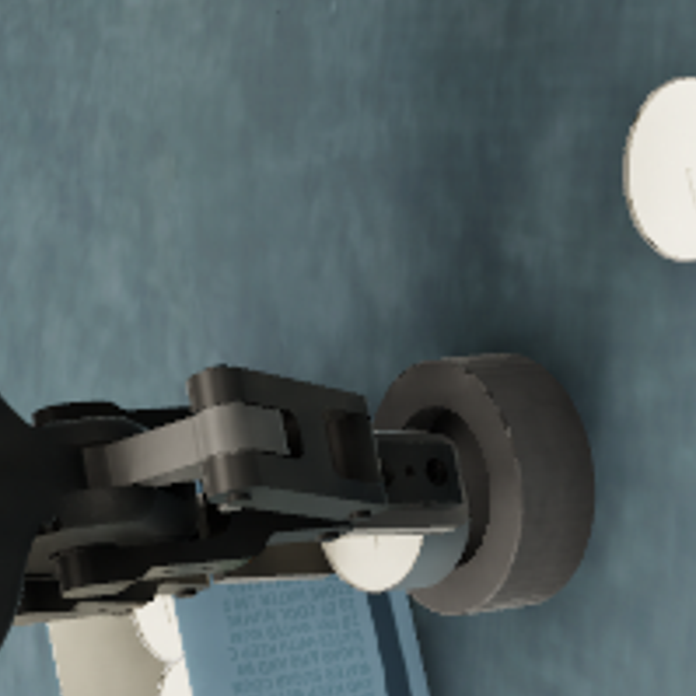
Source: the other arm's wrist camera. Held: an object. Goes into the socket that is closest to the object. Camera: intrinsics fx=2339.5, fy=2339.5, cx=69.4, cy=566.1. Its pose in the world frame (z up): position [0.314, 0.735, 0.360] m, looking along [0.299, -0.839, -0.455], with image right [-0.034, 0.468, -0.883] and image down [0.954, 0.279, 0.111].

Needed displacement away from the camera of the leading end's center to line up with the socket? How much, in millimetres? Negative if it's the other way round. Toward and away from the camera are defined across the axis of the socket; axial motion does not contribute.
0.8
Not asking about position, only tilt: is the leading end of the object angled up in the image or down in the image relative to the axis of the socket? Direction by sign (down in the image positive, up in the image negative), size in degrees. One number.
2
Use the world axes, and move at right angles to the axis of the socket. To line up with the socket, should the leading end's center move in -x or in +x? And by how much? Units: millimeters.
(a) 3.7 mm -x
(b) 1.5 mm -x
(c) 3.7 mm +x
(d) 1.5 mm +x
a
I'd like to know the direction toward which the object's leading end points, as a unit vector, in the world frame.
[0.07, -0.12, -0.99]
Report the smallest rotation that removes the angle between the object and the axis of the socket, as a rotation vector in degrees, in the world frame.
[7, 4, 0]
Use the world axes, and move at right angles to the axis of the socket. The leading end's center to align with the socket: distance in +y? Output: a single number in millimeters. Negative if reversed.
-2.1
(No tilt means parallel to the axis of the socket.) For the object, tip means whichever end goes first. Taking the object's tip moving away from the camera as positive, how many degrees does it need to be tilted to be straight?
-8°
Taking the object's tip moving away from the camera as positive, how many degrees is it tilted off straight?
8°
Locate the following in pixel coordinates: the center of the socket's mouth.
[439, 488]
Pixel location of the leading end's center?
[414, 508]
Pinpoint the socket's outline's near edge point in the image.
[489, 481]
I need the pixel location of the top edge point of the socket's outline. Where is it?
[429, 406]
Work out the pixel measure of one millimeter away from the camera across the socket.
2.5
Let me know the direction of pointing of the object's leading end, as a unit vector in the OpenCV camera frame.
[0.81, -0.07, 0.58]
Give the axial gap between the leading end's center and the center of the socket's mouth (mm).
8.4 mm
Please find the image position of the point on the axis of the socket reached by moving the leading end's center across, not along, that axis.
[410, 491]
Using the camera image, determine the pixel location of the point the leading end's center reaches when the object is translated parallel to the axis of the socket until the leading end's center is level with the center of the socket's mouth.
[443, 505]
